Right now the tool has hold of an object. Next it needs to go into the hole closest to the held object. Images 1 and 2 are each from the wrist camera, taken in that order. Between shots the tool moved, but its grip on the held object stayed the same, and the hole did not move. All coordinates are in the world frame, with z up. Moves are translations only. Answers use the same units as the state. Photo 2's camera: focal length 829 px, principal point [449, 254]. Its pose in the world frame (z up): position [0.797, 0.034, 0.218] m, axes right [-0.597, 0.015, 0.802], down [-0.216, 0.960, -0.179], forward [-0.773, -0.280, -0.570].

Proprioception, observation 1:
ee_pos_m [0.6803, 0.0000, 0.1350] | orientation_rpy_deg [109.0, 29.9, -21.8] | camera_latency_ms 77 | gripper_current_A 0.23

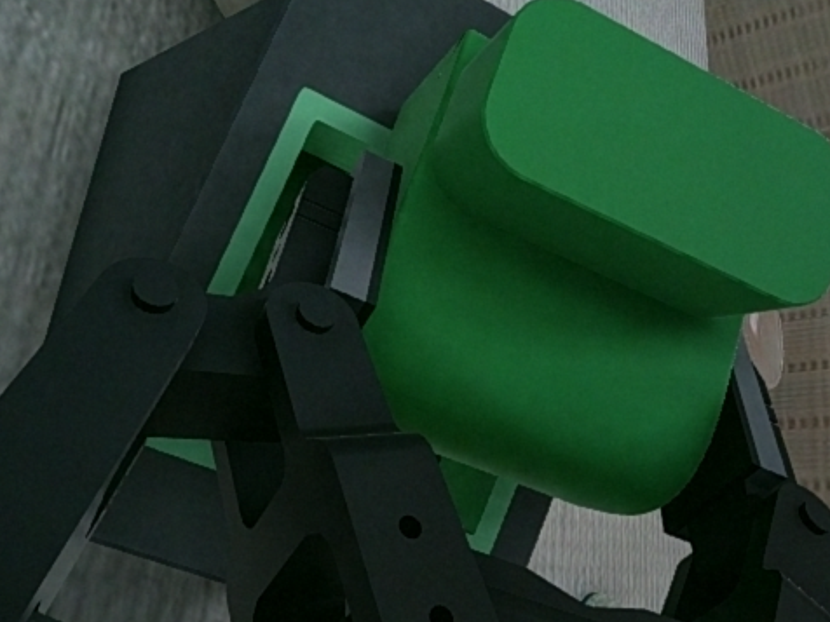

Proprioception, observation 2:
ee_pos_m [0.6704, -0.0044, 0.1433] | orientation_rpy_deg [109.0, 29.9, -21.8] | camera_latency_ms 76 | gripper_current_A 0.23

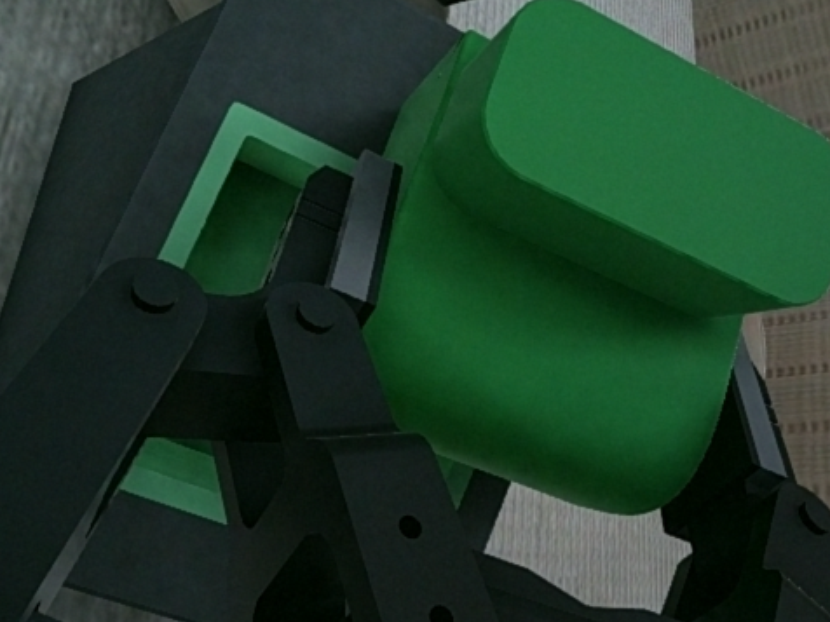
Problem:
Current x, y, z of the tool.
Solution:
[0.6704, -0.0044, 0.1433]
